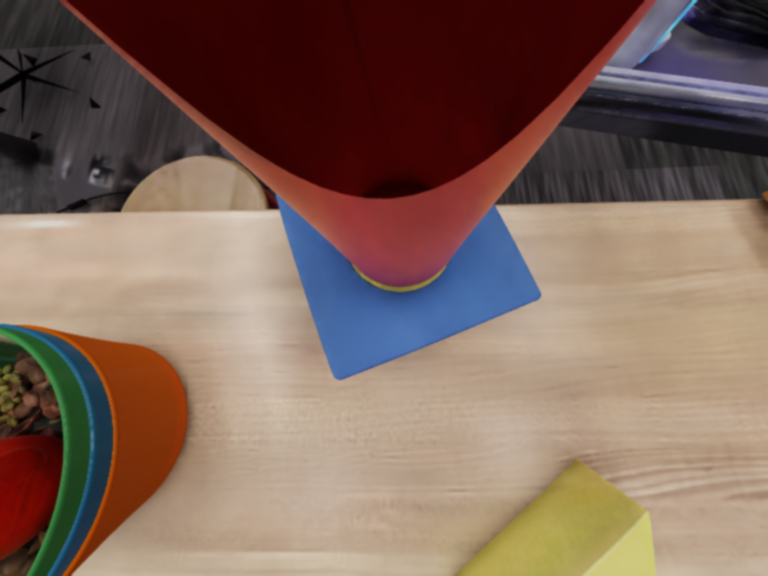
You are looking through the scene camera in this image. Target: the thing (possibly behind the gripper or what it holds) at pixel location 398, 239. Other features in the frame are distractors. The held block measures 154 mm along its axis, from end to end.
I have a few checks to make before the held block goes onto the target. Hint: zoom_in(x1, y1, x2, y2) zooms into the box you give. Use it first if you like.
zoom_in(180, 0, 610, 430)
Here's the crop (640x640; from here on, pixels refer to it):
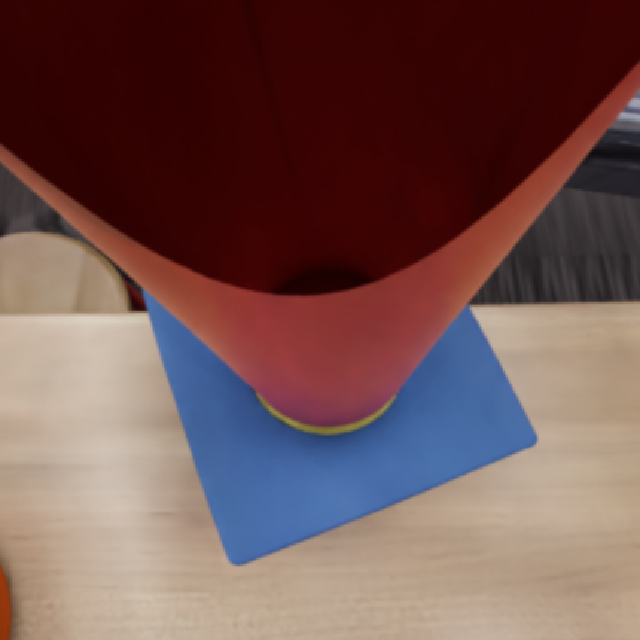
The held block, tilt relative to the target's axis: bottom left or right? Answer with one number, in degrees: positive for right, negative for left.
4
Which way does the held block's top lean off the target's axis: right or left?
left
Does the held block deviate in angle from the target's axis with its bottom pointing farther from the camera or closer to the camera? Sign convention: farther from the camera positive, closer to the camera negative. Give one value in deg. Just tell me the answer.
3
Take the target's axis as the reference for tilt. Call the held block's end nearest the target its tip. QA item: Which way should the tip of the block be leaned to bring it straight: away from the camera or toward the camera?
The tip should be leaned 3° toward the camera.
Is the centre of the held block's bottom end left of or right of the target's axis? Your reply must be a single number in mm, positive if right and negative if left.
0.2
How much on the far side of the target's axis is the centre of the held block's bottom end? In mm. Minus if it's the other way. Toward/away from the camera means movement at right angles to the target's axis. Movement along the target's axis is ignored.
0.2
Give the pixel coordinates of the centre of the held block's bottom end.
(326, 346)
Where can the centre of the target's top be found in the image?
(324, 356)
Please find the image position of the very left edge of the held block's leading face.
(246, 341)
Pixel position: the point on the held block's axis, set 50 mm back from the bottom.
(303, 102)
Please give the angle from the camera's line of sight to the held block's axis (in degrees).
22°
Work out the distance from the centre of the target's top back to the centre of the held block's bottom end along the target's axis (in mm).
5.5 mm
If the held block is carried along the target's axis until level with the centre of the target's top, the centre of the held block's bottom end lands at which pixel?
(325, 356)
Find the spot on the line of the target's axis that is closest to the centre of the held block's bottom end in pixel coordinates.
(325, 347)
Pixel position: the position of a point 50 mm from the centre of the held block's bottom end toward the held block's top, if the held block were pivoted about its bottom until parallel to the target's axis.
(354, 74)
